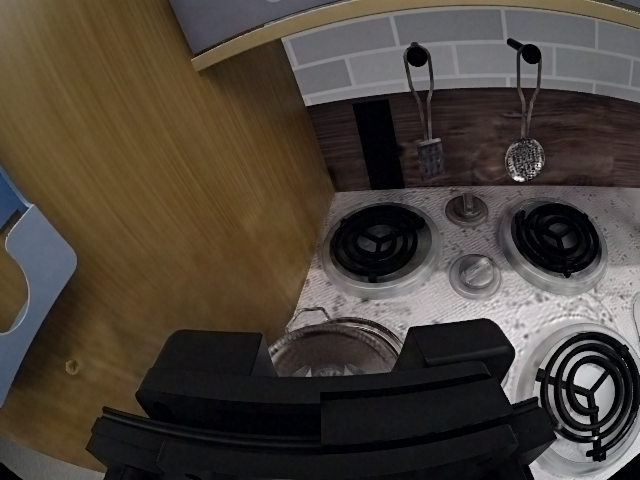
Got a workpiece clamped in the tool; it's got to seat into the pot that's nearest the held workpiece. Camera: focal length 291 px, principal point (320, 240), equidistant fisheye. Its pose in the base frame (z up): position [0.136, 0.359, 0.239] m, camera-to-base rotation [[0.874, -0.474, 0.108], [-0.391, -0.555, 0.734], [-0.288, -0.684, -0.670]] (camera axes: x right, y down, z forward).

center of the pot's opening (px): (338, 381)
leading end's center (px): (327, 391)
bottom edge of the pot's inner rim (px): (340, 451)
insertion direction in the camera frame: [0.29, 0.68, 0.67]
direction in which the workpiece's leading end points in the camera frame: [0.00, 0.70, 0.71]
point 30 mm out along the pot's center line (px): (326, 366)
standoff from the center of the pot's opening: 21.0 mm
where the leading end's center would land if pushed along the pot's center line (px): (336, 399)
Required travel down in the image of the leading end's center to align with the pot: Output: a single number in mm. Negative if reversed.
-13.3
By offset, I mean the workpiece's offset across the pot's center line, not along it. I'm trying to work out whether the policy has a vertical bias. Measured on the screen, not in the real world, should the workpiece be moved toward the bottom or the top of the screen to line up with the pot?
Top
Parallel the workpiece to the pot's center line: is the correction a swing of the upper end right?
no
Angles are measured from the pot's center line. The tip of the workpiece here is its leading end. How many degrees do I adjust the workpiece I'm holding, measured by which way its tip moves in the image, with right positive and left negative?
17°
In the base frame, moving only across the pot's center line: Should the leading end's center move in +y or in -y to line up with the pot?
+y
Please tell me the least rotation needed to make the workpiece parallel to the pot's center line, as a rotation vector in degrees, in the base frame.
[-8, -15, 0]
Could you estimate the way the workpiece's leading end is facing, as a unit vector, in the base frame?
[-0.25, 0.13, -0.96]
